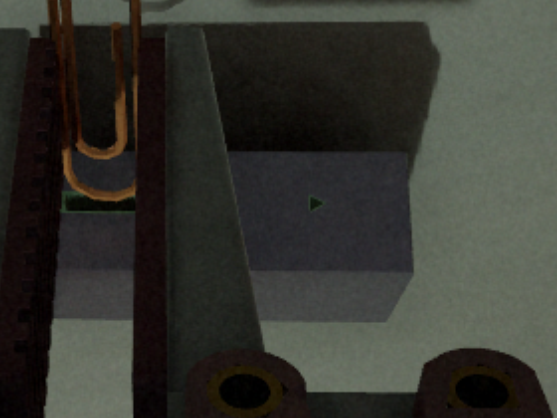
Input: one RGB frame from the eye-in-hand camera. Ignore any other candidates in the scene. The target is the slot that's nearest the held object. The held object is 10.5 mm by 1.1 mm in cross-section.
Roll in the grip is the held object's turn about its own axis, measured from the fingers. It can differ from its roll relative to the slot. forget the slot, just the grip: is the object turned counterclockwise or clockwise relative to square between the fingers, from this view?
clockwise
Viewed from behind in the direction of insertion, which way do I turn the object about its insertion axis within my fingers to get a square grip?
Anticlockwise
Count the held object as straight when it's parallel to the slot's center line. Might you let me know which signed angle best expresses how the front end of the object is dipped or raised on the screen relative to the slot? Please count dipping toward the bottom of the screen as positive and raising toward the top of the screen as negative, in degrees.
+24°
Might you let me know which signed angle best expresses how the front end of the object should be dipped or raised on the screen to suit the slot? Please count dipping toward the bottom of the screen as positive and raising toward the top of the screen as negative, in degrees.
-24°
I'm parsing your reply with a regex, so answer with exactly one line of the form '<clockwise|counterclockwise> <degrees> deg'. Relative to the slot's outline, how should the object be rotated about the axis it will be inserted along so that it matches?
counterclockwise 6 deg
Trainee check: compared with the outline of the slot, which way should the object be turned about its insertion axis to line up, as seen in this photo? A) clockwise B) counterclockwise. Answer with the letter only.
B
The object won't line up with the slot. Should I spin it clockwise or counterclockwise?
Spin it 6° counterclockwise.
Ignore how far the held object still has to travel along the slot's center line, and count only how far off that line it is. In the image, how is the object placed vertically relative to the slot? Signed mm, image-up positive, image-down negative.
-0.9 mm
